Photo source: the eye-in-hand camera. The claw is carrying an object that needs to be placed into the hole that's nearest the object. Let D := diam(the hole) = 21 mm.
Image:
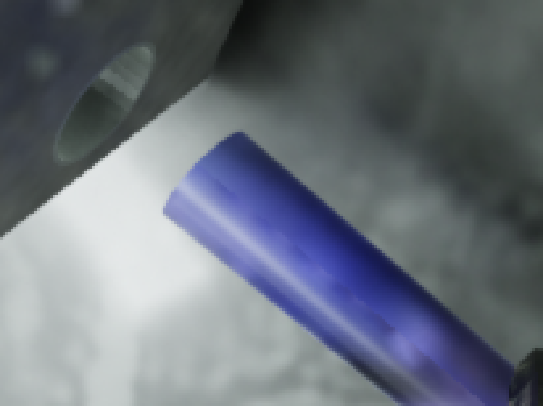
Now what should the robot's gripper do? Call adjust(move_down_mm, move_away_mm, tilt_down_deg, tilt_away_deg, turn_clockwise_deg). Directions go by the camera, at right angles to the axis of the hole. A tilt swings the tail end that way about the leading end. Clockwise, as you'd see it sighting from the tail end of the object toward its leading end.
adjust(0.1, 0.2, -4, 4, 0)
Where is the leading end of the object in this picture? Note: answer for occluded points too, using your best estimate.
[202, 171]
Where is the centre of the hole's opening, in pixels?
[106, 104]
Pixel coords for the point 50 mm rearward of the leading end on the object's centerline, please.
[450, 373]
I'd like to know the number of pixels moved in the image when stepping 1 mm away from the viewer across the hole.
2.1
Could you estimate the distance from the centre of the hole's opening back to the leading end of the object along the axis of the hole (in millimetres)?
16.3 mm
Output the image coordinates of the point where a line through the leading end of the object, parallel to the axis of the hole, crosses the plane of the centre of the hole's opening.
[106, 103]
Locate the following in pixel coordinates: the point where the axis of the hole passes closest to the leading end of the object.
[202, 172]
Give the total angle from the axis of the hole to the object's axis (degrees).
6 degrees
